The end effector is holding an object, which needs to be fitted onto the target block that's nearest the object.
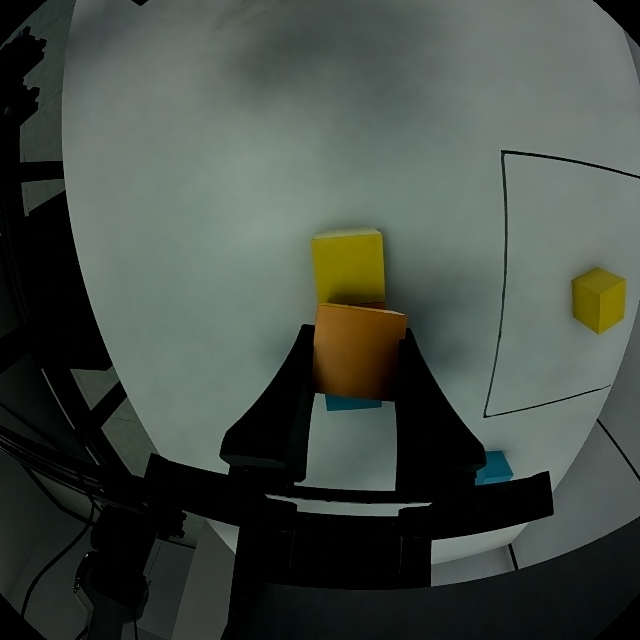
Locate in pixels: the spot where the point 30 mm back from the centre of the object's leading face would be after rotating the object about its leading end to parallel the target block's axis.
(357,370)
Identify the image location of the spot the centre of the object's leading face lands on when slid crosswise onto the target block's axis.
(355,345)
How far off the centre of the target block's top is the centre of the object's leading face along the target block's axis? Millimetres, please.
13 mm
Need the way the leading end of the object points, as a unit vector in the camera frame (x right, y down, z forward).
[0.08, -0.08, 0.99]
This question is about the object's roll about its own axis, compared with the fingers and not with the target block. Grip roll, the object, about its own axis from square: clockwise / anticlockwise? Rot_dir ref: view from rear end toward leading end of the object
clockwise
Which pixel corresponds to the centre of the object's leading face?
(354,341)
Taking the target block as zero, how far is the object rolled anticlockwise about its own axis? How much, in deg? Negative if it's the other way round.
-12
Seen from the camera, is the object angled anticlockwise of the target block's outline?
No
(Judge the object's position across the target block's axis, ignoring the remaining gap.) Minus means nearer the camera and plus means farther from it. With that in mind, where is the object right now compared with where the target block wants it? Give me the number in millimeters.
-3 mm
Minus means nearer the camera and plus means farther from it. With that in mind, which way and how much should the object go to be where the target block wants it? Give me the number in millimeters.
+3 mm
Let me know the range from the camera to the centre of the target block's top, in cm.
18.0 cm
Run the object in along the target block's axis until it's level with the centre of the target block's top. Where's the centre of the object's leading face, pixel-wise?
(353,331)
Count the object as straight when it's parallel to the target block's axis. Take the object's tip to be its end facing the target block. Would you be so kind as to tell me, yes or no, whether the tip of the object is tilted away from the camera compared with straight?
Yes
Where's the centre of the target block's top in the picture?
(353,335)
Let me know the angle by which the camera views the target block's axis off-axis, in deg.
27°
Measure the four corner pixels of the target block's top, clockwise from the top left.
(317,307), (385,301), (386,360), (324,365)
